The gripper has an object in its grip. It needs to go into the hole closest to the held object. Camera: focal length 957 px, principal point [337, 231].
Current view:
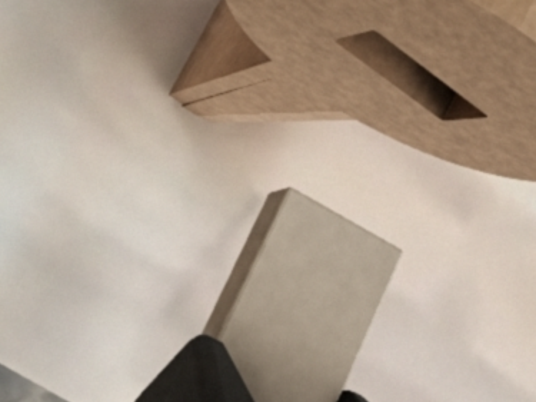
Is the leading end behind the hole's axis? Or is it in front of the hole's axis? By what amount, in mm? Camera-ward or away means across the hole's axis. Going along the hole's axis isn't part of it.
0.3 mm behind
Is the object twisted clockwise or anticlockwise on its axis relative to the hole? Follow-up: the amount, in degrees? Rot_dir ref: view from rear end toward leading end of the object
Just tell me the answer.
8.1° anticlockwise
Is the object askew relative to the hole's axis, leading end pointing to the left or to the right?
left
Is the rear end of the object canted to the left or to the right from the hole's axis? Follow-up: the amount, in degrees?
1.8° right
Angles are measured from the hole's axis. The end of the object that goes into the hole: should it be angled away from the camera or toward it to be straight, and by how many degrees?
Toward the camera, 2.8°
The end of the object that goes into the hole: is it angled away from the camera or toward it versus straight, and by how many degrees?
Away from the camera, 2.8°
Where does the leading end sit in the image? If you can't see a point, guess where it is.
[336, 220]
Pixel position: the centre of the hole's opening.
[410, 78]
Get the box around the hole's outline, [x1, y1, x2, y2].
[332, 29, 489, 120]
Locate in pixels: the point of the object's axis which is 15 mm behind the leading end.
[289, 324]
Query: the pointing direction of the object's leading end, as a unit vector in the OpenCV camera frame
[0.40, -0.89, 0.23]
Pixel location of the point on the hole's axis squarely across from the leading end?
[340, 221]
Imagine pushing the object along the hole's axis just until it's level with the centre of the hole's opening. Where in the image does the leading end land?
[407, 78]
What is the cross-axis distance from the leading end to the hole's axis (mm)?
0.5
